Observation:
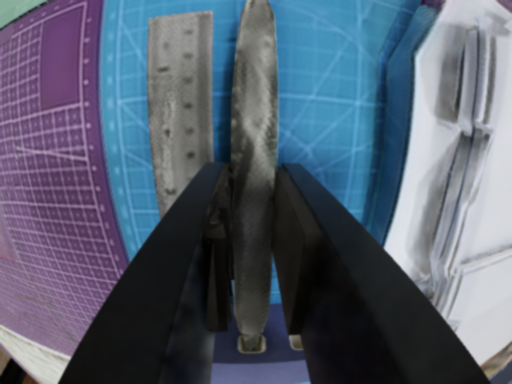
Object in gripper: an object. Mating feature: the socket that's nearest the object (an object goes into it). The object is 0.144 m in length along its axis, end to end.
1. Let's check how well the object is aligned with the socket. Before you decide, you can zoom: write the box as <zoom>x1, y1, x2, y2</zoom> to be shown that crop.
<zoom>190, 274, 300, 384</zoom>
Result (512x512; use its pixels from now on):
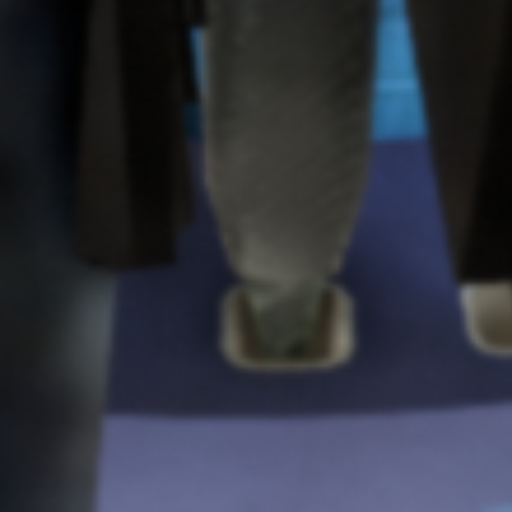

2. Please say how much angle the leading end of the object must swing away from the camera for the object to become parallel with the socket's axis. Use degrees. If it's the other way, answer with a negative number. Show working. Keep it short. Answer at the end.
If it were straight, the object would be seen about 30° from end-on
It's seen about 37° from end-on
Its tail end leans 37 - 30 = 7° further from the camera, so its leading end points nearer to the camera
Answer: 7

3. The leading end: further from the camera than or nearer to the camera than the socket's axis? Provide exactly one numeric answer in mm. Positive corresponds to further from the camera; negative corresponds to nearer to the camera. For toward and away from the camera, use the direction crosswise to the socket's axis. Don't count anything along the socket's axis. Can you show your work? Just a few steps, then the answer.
Leading end at (284, 357), socket at (287, 324)
Gap along the axis ≈ 0.4 mm
Pushed straight in, it lands at (284, 358)
Its miss has a component of 34.7 px nearer to the camera
Scale that way ≈ 7.71 px/mm
Offset = 34.7 / 7.71 = 4.5 mm
Answer: -4.5

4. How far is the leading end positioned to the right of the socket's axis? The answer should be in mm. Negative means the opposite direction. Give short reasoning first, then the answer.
Leading end at (284, 357), socket at (287, 324)
Gap along the axis ≈ 0.4 mm
Pushed straight in, it lands at (284, 358)
Its miss has a component of 3.0 px to the left
Scale that way ≈ 9.65 px/mm
Offset = 3.0 / 9.65 = 0.3 mm
Answer: -0.3
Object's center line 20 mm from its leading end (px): (285, 231)
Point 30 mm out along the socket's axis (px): (287, 149)
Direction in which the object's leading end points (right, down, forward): [-0.02, 0.97, 0.25]
